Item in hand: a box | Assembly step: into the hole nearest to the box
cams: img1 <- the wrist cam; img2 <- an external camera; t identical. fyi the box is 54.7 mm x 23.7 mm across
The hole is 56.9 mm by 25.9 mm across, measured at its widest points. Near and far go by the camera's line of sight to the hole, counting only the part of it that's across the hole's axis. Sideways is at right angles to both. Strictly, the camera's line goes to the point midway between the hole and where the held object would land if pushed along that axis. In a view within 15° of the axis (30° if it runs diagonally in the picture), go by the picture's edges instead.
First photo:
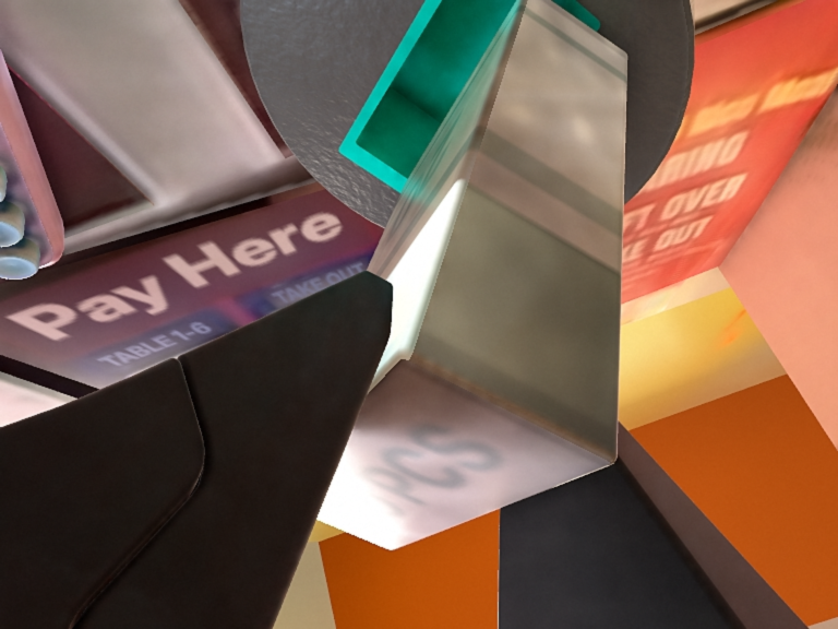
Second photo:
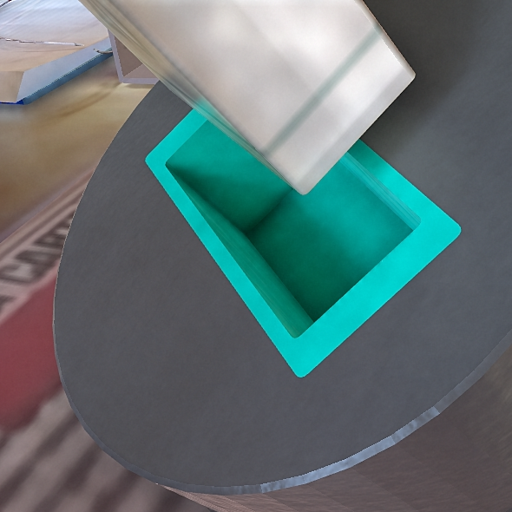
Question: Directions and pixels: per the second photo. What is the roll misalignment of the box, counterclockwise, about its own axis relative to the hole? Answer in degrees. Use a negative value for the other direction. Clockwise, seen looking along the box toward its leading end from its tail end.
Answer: 5
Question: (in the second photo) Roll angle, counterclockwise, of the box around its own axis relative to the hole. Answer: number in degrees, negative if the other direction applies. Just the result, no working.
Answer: 5
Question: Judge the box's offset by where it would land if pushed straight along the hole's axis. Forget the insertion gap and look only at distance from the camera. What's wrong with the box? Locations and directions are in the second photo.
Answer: Too far from the camera.
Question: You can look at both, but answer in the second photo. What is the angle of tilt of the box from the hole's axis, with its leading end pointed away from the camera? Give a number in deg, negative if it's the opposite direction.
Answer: -4
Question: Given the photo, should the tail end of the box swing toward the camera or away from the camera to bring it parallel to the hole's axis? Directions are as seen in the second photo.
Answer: Toward
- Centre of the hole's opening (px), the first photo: (446, 99)
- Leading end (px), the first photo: (499, 129)
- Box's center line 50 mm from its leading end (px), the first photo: (452, 288)
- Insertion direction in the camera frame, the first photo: [0.29, -0.78, 0.56]
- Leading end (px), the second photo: (273, 83)
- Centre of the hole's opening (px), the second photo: (273, 187)
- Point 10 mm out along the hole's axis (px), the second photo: (240, 155)
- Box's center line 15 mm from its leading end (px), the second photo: (220, 23)
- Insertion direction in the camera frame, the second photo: [0.59, 0.46, 0.67]
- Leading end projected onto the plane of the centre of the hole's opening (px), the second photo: (302, 116)
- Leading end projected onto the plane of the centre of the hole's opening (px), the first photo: (508, 105)
